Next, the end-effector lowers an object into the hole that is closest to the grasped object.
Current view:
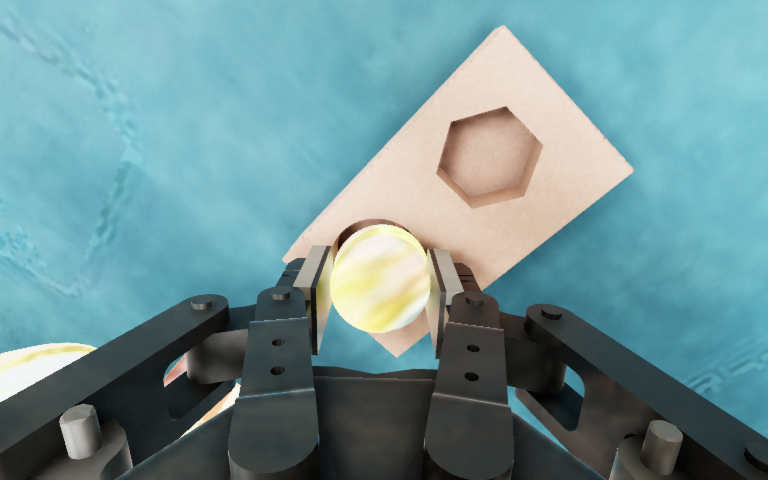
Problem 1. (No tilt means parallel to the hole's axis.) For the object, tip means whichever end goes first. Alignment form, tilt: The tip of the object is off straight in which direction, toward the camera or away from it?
The tip is off straight by 15° away from the camera.
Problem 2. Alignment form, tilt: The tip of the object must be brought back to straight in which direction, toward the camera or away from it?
The tip must be brought back 15° toward the camera.
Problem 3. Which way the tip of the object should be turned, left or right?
It should be turned to the right.
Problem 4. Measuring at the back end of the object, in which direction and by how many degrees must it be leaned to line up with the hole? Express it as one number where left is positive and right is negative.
+3°
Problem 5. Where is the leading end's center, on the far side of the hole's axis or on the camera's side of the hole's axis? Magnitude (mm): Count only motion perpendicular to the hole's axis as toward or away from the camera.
0 mm
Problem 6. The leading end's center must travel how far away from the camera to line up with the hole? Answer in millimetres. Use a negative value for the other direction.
0
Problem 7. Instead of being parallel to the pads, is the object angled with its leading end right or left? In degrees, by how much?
1 deg right
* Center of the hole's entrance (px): [376, 263]
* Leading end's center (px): [380, 270]
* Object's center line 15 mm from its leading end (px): [379, 280]
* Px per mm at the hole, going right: 2.6
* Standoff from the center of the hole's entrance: 4 mm
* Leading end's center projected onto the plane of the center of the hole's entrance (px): [381, 265]
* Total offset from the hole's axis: 2 mm
